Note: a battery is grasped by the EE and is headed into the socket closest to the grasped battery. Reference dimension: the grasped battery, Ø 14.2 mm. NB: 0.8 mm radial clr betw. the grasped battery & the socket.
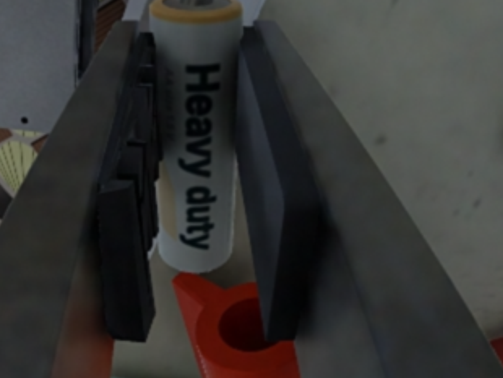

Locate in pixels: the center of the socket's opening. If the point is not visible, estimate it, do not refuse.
(253, 323)

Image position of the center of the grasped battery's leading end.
(195, 250)

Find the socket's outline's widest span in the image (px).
72 px

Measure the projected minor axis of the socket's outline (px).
53 px

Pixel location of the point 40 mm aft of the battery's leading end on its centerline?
(196, 56)

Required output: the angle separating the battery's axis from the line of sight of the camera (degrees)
48 deg

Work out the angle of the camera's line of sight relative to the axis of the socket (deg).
40 deg

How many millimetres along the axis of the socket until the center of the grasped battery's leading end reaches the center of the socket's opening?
22.5 mm

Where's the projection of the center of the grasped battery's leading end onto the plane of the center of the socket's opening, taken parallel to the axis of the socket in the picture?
(213, 323)

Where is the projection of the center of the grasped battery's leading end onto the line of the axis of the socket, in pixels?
(240, 249)

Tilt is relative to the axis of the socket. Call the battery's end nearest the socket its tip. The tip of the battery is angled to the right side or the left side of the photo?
It is angled to the left side.

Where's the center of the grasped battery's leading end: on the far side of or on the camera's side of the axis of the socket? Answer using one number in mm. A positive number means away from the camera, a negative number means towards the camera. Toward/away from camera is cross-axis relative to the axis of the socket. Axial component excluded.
2.5

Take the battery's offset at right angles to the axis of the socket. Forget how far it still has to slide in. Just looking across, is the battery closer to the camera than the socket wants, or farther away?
farther away

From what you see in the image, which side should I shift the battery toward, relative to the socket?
The right

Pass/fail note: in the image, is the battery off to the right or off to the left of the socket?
Off to the left

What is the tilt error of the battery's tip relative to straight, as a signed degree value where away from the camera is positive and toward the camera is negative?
+2°

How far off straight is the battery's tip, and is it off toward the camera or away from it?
2°, away from the camera

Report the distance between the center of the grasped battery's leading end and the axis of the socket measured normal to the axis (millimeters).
8.9 mm
